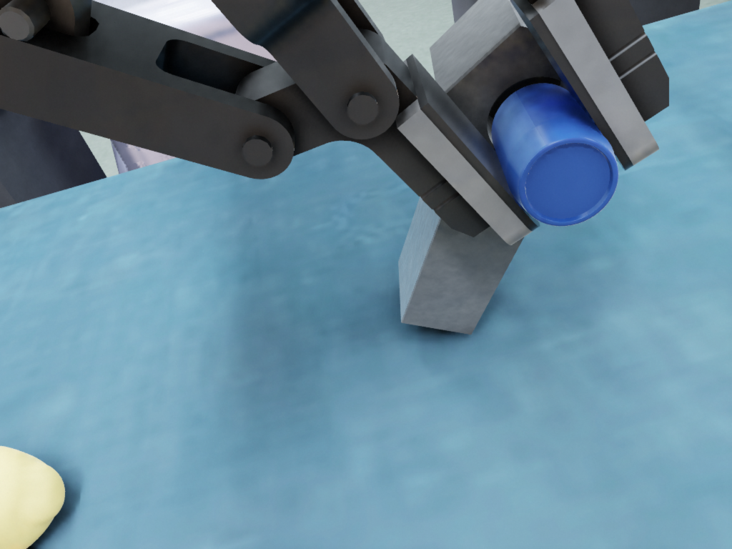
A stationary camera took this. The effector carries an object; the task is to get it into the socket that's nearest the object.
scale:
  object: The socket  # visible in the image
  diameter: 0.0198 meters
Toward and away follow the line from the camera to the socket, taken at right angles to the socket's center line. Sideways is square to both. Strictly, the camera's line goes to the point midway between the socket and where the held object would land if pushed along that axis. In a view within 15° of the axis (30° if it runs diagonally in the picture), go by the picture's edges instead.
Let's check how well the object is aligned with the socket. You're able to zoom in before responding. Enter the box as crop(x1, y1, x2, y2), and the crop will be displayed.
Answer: crop(400, 10, 670, 280)
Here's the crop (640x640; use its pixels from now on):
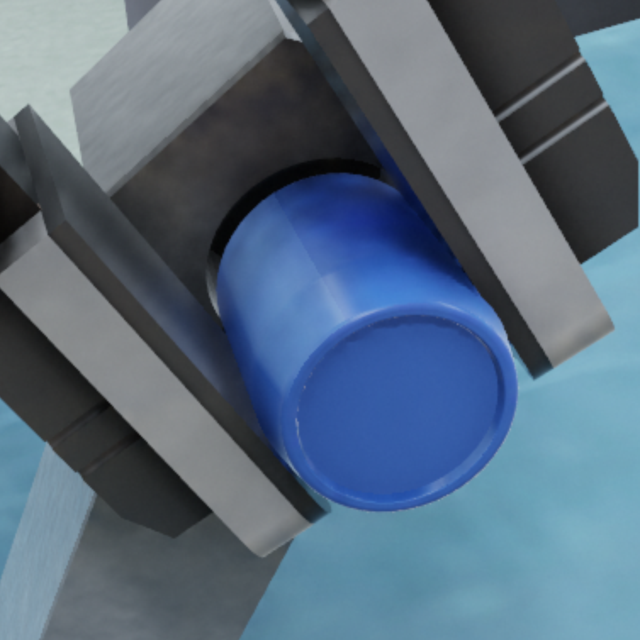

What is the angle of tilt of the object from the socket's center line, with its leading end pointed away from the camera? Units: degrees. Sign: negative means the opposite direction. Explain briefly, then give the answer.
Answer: If it were straight, the object would be seen about 32° from end-on
It's seen about 23° from end-on
Its rear end leans 32 - 23 = 9° closer to the camera, so its leading end points farther from the camera
Final answer: 9

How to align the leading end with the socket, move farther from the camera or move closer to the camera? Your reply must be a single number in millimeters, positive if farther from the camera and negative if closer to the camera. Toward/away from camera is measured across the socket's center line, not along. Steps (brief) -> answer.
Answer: Leading end at [323, 279], socket at [314, 261]
Gap along the axis ≈ 4.0 mm
Pushed straight in, it lands at [314, 258]
Its miss has a component of 2.6 px closer to the camera
Scale that way ≈ 9.36 px/mm
Offset = 2.6 / 9.36 = 0.3 mm
Final answer: 0.3
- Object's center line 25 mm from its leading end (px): [387, 390]
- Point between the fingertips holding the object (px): [355, 340]
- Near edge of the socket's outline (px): [277, 171]
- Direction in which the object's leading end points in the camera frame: [0.04, -0.54, 0.84]
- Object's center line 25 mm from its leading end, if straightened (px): [388, 437]
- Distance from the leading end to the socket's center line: 0.3 mm
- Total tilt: 9°
